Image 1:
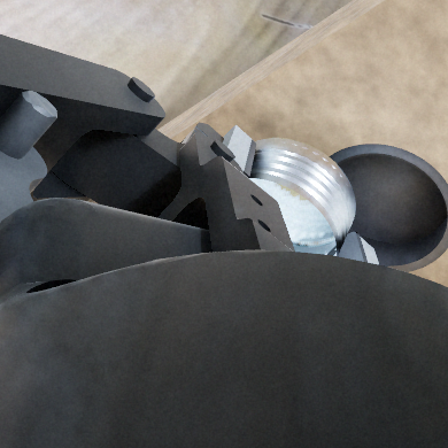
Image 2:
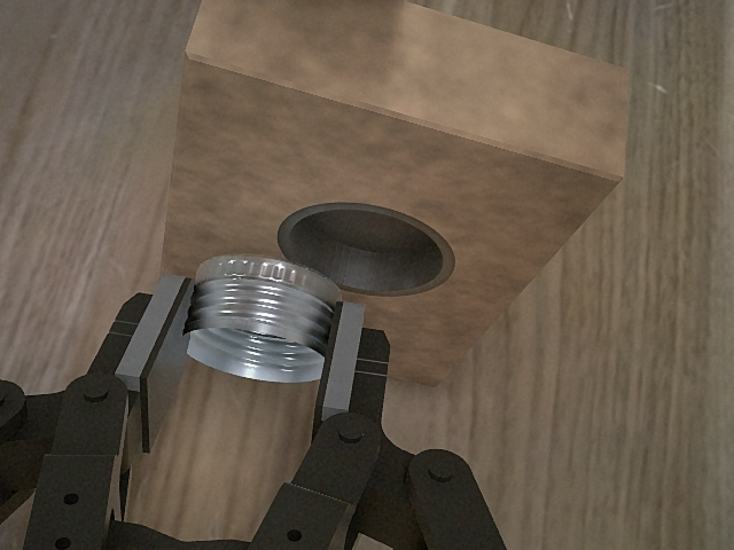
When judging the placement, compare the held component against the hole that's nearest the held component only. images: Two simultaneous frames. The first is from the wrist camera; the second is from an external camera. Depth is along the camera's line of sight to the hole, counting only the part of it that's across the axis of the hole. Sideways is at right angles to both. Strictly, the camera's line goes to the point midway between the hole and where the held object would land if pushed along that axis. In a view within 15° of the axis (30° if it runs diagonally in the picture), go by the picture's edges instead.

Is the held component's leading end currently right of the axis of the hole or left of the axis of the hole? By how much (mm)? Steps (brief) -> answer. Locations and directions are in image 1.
Leading end at (292, 193), hole at (380, 212)
Gap along the axis ≈ 7.3 mm
Pushed straight in, it lands at (300, 178)
Its miss has a component of 86.9 px left
Scale that way ≈ 3.7 px/mm
Offset = 86.9 / 3.7 = 23.5 mm
=> 23.5 mm left

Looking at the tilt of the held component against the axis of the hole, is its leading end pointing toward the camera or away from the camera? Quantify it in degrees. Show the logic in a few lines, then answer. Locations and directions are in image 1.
If it were straight, the held component would be seen about 37° from end-on
It's seen about 42° from end-on
Its rear end leans 42 - 37 = 5° away from the camera, so its leading end points toward the camera
=> 5° toward
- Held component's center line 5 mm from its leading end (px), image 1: (286, 204)
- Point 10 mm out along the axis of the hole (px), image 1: (372, 233)
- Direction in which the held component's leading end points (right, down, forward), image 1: [0.26, -0.63, 0.73]
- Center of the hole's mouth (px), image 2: (365, 253)
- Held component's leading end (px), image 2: (270, 284)
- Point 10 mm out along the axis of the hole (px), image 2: (358, 290)
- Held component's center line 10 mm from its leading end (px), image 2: (262, 323)
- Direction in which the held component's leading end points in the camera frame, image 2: [0.14, -0.90, 0.40]
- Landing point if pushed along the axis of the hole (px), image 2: (276, 258)

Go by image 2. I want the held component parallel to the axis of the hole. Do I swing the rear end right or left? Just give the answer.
Left

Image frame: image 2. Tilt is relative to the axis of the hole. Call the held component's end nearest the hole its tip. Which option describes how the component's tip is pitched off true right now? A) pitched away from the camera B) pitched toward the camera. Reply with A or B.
B
